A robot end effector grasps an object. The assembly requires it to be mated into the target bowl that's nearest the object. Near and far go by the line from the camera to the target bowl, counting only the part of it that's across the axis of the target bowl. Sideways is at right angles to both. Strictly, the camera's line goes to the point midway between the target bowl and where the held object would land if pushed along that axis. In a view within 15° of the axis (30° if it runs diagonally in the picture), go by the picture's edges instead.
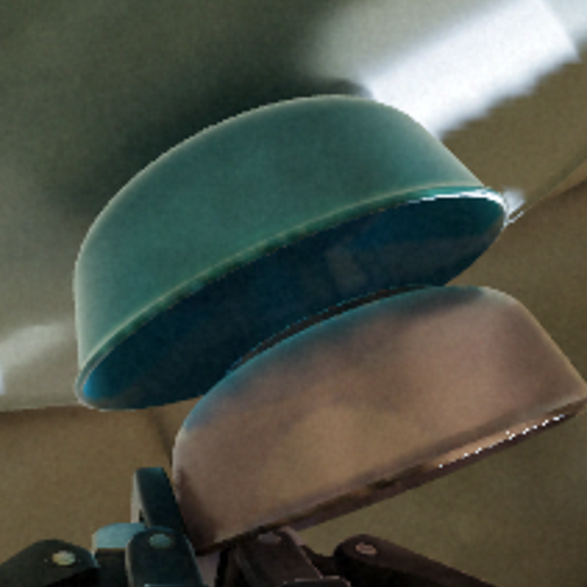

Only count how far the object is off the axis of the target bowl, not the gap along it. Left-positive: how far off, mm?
-5 mm
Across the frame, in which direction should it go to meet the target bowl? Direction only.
left
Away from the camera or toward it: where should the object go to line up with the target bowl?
Toward it
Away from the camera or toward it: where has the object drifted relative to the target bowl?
Away from it
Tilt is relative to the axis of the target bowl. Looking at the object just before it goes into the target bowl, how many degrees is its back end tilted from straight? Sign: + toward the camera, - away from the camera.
+4.7°
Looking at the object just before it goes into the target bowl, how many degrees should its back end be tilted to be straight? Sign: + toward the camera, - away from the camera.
-4.7°
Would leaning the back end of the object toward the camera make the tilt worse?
Yes
